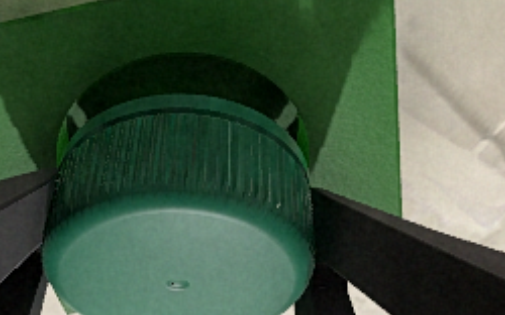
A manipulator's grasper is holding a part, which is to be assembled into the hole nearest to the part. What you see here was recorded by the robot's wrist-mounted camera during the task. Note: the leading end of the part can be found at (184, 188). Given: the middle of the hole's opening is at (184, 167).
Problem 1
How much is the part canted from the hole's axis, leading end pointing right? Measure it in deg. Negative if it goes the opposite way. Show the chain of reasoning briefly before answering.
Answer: Leading end at (184, 188)
10 mm back along its center line: (182, 235)
If it were straight, that would be at (185, 227)
The difference has a component of 2.9 px left
At about 6.2 px/mm, that's 2.9 / 6.2 = 0.5 mm
Its rear end leans asin(0.5 / 10) = 3° that way, so its leading end points right
So: 3

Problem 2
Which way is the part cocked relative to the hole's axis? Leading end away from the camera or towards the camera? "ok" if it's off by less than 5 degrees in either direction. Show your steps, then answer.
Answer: If it were straight, the part would be seen about 38° from end-on
It's seen about 49° from end-on
Its rear end leans 49 - 38 = 11° away from the camera, so its leading end points towards the camera
So: towards

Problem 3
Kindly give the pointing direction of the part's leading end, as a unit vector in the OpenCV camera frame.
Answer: [0.00, -0.71, 0.70]

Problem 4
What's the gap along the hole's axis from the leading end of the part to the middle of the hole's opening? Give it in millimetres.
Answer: 5.4 mm

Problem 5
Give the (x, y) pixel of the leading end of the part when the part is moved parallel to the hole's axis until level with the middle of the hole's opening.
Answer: (184, 170)
